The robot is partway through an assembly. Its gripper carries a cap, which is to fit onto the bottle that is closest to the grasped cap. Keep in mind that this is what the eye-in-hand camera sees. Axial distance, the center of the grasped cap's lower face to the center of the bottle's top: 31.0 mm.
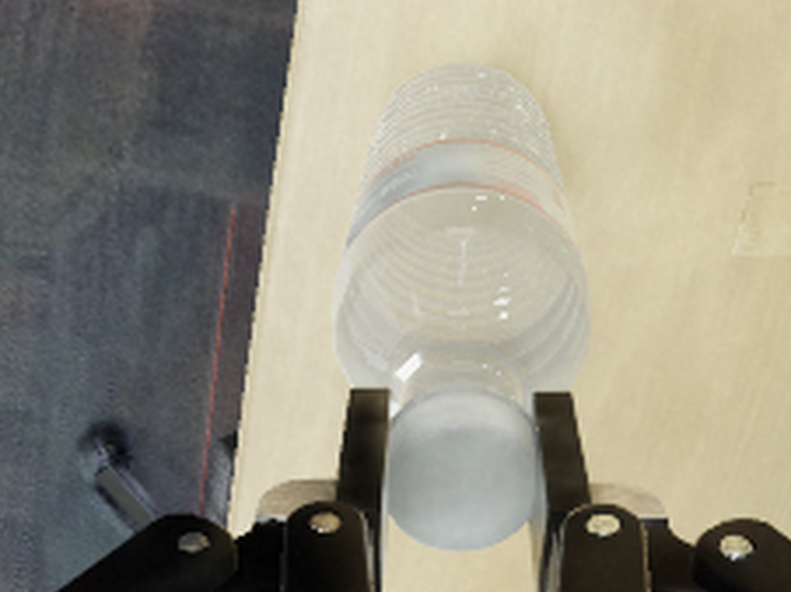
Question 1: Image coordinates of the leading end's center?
(461, 455)

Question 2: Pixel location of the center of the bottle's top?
(460, 412)

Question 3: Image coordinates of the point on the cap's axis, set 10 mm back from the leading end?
(461, 485)

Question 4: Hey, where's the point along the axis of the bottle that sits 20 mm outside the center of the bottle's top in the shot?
(459, 468)

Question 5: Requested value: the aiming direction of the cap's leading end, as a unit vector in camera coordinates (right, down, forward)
[0.08, -0.16, 0.98]

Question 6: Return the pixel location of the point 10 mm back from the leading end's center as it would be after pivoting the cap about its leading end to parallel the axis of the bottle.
(460, 487)

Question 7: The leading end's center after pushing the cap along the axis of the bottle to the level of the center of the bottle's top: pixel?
(461, 368)

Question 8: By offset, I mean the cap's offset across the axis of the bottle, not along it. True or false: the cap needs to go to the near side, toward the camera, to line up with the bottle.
False
